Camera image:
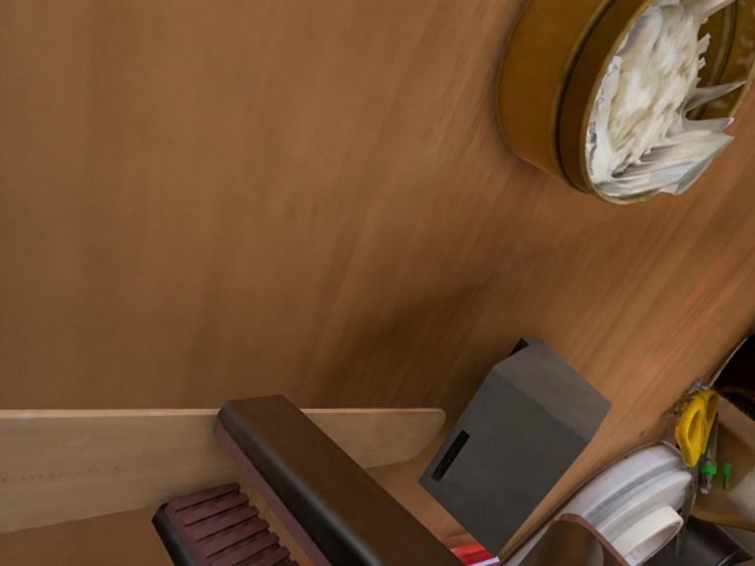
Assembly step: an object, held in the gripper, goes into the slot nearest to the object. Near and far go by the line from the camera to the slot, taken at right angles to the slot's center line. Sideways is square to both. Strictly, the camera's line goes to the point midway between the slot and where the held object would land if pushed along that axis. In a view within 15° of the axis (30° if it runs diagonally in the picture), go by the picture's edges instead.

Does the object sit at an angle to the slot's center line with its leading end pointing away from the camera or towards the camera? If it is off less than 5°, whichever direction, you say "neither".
away

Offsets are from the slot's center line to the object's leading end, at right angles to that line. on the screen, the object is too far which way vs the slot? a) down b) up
b

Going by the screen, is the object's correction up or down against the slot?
The correction is down on the screen.

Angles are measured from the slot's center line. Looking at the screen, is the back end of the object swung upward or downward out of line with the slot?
upward
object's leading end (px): [435, 433]
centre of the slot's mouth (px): [449, 456]
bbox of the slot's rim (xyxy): [430, 428, 470, 483]
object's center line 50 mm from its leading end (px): [367, 439]
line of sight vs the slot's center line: 36°
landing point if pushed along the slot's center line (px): [437, 432]
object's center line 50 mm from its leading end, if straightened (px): [363, 484]
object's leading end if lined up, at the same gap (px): [447, 458]
